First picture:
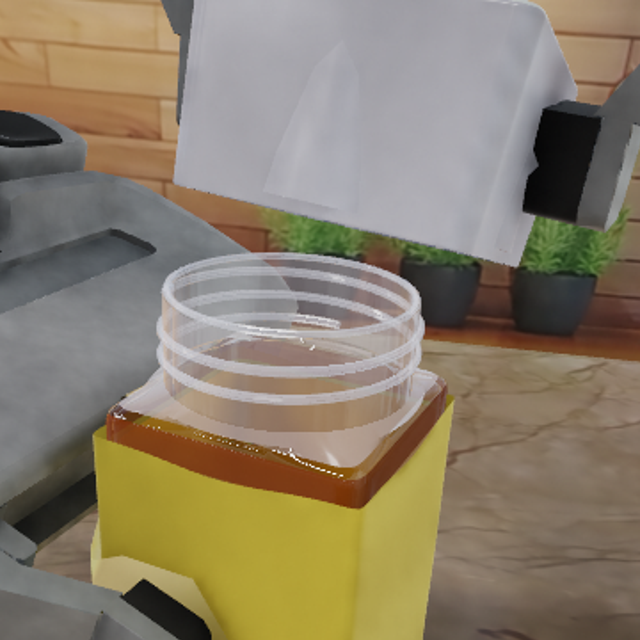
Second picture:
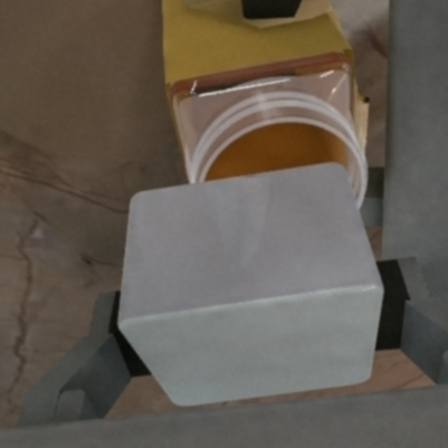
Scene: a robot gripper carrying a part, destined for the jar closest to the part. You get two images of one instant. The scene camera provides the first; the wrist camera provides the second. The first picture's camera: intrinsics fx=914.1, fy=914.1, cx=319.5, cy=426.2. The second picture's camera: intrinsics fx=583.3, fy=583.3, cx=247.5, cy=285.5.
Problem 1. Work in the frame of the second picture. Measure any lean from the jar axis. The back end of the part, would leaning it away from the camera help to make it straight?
No

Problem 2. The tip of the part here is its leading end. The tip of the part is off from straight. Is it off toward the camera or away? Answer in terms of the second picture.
toward

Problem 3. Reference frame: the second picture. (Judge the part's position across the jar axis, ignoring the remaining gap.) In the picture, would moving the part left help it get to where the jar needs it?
No

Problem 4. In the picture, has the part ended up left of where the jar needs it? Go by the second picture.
Yes

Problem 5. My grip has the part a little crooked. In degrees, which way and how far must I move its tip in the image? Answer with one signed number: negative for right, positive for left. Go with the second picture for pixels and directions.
4.6°

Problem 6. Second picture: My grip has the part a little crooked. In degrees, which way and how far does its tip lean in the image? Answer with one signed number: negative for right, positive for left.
-4.6°

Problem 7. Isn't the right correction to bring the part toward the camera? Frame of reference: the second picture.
Yes

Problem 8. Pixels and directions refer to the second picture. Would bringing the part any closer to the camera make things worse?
No

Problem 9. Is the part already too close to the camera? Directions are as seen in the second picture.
No
